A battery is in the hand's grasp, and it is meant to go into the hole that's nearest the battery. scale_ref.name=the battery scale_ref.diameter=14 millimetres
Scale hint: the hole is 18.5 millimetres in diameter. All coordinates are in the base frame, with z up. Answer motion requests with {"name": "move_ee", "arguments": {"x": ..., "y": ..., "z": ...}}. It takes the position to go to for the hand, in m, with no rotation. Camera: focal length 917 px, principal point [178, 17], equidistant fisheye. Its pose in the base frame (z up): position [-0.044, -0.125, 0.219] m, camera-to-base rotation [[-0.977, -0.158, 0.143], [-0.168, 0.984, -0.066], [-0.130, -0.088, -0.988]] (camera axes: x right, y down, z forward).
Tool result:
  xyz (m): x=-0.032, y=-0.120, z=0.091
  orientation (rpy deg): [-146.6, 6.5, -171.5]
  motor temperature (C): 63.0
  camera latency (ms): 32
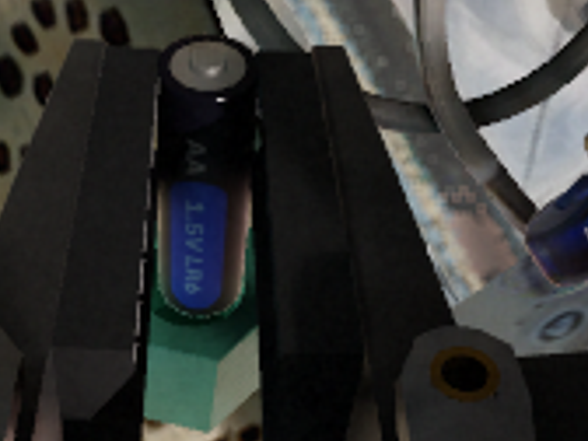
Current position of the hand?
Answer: x=-0.032, y=-0.120, z=0.091

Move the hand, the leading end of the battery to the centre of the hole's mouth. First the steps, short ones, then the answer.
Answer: Now at x=-0.032, y=-0.120, z=0.091
Move by x=0.002, y=0.000, z=-0.003
x: -0.032 + 0.002 = -0.030
y: -0.120 + 0.000 = -0.120
z: 0.091 - 0.003 = 0.088
Answer: {"name": "move_ee", "arguments": {"x": -0.030, "y": -0.120, "z": 0.088}}
